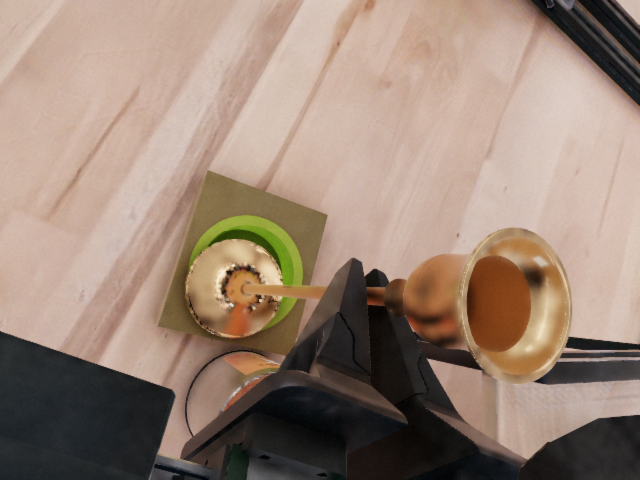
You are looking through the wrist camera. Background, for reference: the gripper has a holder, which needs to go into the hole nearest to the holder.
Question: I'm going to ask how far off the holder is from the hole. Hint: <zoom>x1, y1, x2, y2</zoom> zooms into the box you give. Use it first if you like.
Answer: <zoom>80, 120, 430, 470</zoom>
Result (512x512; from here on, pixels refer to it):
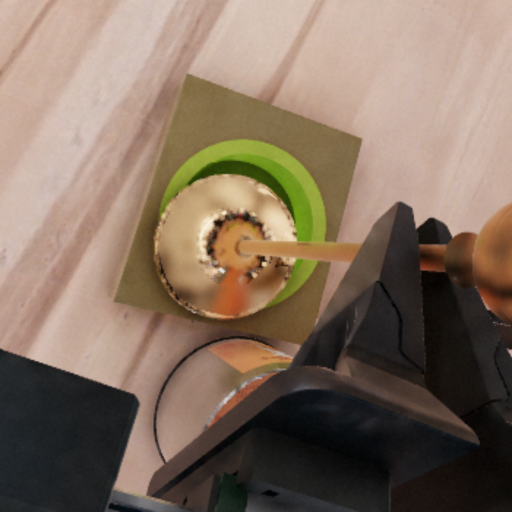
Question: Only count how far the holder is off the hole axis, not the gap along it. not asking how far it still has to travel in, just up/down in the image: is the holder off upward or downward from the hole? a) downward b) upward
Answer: a
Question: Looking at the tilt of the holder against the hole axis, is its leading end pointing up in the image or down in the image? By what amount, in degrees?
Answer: 1° up
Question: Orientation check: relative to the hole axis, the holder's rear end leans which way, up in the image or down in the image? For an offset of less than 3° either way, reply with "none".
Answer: none
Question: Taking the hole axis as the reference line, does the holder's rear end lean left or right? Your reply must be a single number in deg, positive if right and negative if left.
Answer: 0
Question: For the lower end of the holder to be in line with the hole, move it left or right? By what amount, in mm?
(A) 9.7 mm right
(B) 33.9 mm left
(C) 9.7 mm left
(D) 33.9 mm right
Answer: A
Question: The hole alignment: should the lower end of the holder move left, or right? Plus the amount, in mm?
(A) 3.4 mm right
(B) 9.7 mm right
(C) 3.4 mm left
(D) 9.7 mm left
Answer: B
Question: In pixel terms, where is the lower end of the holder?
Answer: (227, 245)
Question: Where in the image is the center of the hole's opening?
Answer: (246, 224)
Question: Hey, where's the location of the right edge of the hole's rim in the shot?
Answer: (313, 225)
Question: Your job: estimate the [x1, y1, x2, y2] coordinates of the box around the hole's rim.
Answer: [174, 154, 312, 296]
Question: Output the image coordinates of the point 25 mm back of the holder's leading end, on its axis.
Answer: (241, 246)
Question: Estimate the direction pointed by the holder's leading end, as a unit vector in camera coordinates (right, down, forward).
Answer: [-0.42, 0.08, 0.90]
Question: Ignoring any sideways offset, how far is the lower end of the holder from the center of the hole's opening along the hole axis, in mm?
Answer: Can't tell exactly from this far: roughly 0 to 7 mm. A closer look would settle it.
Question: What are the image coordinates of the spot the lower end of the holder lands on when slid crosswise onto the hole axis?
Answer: (247, 224)
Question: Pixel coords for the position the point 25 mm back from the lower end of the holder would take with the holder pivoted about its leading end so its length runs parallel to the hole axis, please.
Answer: (241, 246)
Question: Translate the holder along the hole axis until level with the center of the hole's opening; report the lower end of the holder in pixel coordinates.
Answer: (226, 245)
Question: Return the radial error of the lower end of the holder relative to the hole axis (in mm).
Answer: 14.1
